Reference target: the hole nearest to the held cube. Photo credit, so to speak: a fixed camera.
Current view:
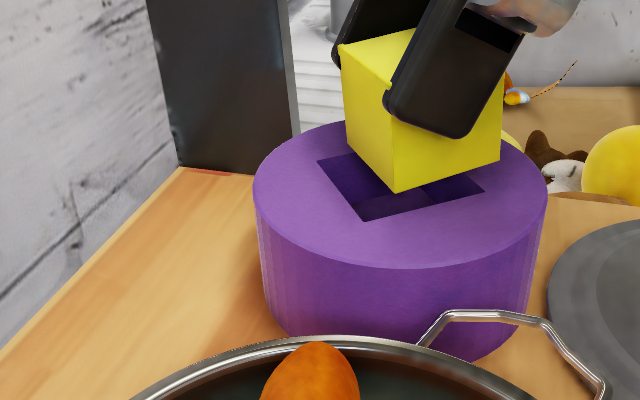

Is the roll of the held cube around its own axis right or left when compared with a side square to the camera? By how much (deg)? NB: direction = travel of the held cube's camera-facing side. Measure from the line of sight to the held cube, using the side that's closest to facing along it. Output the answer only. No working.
right, 28°
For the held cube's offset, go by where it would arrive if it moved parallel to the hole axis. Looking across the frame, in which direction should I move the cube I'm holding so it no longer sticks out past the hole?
To the left.
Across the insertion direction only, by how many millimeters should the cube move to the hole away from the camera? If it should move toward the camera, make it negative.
-2.8 mm
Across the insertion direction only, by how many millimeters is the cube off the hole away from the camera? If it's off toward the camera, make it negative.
+2.8 mm
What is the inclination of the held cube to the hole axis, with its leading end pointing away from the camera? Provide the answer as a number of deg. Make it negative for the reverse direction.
3
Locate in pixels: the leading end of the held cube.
(419, 151)
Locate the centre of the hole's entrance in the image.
(396, 175)
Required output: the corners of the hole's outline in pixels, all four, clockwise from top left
(315, 160), (422, 137), (486, 191), (363, 222)
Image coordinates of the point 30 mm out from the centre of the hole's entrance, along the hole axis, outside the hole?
(399, 67)
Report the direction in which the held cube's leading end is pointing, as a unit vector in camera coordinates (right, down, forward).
[0.12, 0.81, 0.57]
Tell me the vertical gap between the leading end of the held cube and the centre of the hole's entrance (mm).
6.0 mm
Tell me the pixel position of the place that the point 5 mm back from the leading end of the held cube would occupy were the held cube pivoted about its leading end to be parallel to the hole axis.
(420, 134)
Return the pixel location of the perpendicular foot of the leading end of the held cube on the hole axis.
(396, 155)
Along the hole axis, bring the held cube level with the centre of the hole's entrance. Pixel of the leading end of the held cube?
(418, 171)
